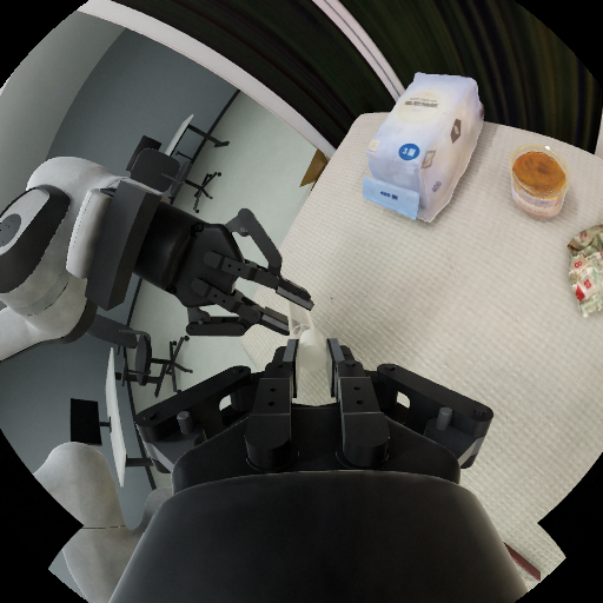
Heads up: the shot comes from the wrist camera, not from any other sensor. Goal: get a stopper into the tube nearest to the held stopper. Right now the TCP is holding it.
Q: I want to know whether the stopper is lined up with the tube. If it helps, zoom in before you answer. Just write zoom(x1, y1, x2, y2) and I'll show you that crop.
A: zoom(230, 270, 350, 390)
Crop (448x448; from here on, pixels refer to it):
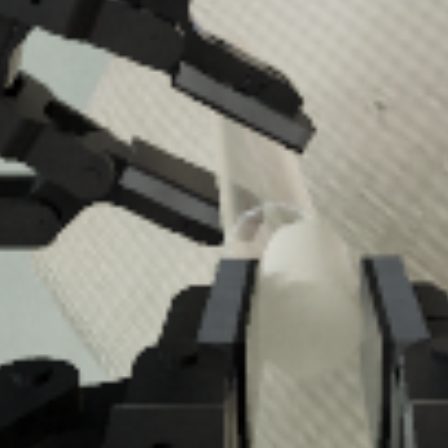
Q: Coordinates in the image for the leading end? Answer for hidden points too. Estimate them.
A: (306, 257)
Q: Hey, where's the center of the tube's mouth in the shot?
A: (276, 250)
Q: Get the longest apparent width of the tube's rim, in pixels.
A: 88 px
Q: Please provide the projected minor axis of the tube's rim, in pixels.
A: 79 px
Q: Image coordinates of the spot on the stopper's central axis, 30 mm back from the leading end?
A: (308, 330)
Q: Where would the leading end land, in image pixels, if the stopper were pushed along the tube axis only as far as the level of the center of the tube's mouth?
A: (302, 245)
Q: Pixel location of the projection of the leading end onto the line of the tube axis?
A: (278, 262)
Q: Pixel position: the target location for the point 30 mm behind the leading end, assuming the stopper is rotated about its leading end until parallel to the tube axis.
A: (328, 329)
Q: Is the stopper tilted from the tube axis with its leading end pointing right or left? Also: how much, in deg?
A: right, 6 deg
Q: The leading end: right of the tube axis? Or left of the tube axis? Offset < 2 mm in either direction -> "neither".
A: right
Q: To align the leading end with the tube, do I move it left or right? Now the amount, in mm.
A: left, 5.4 mm
